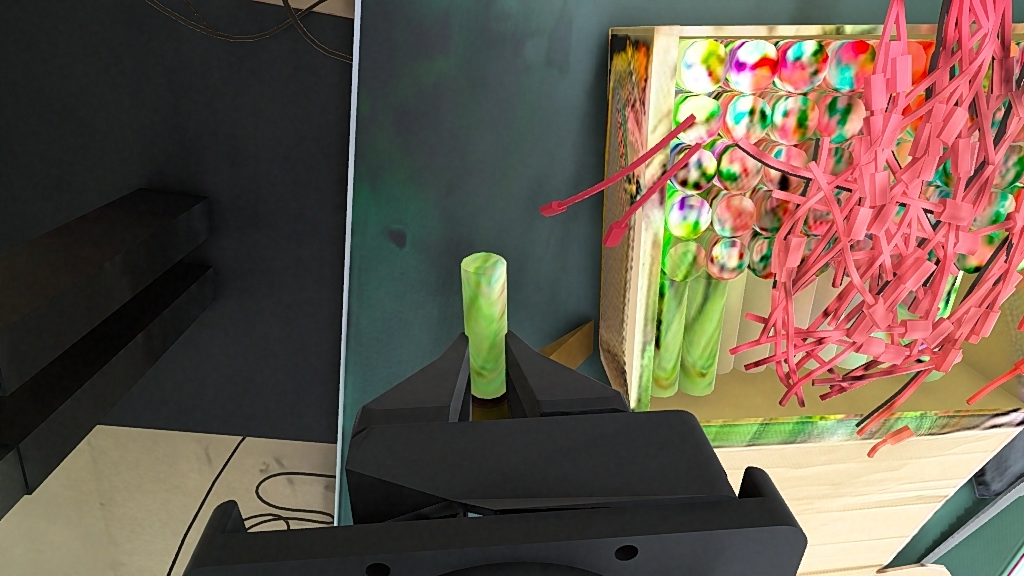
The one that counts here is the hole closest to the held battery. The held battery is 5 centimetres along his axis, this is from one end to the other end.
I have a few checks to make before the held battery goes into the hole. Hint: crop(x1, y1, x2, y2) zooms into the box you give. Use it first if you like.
crop(390, 230, 600, 440)
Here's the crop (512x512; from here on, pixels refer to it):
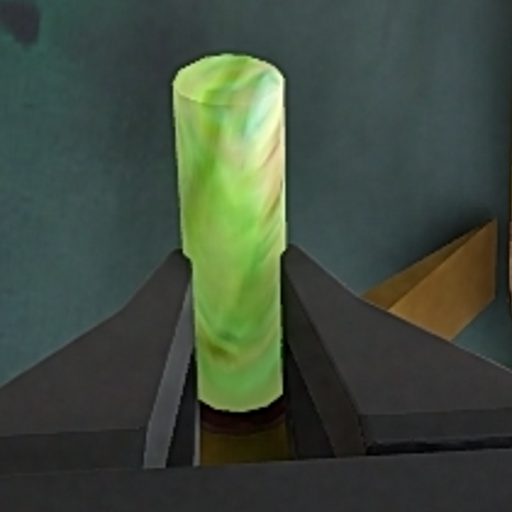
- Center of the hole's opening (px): (240, 396)
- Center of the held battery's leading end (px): (239, 385)
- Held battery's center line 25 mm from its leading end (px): (234, 239)
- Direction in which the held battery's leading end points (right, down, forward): [0.01, 0.88, 0.48]
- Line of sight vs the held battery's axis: 51°
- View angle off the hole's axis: 55°
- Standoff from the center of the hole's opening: 1.9 mm
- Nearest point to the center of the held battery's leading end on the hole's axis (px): (240, 385)
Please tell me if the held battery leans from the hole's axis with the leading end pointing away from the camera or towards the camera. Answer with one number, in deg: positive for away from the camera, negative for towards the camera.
4
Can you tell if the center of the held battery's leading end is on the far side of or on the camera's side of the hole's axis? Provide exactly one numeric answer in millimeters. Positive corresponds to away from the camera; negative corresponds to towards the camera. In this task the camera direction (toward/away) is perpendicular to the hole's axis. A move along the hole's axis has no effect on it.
0.1
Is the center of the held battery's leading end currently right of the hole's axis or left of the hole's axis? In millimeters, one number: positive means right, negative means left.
0.0
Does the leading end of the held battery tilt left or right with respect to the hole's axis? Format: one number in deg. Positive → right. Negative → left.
-1
